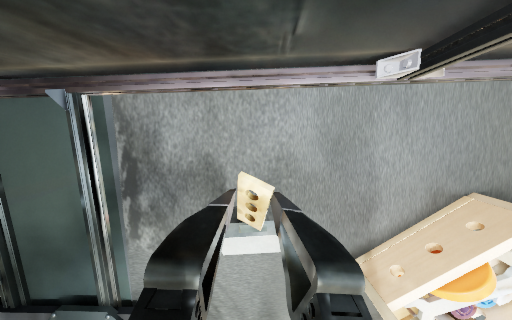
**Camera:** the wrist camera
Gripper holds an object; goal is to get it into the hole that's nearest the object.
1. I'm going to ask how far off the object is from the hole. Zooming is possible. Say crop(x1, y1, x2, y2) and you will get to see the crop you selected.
crop(210, 160, 310, 260)
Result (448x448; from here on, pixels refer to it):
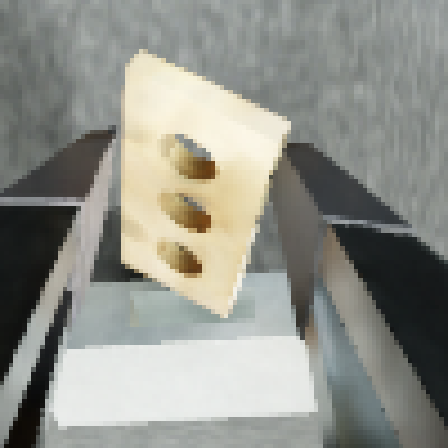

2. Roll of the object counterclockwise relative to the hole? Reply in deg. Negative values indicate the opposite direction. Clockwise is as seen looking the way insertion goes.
-28

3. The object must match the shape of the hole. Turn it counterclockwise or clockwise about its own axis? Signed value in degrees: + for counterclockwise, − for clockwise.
+28

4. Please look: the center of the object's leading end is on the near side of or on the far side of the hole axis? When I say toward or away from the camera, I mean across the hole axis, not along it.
near side

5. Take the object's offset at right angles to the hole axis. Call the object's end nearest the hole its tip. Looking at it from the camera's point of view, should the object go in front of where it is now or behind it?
behind

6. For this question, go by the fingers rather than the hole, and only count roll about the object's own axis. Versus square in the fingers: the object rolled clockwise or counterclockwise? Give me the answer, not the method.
clockwise

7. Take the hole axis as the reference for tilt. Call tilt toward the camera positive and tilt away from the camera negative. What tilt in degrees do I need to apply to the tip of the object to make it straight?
+6°

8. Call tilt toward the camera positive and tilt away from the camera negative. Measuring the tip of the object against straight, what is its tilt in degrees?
-6°

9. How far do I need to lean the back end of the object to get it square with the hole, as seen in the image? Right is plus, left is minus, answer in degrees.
-10°

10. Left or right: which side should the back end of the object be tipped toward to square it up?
Left

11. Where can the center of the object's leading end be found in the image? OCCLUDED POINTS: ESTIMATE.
[177, 279]

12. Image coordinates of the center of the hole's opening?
[191, 306]

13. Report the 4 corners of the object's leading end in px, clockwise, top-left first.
[132, 243], [235, 299], [225, 319], [120, 260]

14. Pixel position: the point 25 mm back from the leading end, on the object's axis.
[186, 227]

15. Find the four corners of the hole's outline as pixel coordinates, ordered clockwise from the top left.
[130, 293], [252, 285], [255, 319], [128, 327]

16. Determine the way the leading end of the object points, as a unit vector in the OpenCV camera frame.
[-0.10, 0.71, 0.70]

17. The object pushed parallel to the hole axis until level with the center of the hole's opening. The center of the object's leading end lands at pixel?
[187, 326]
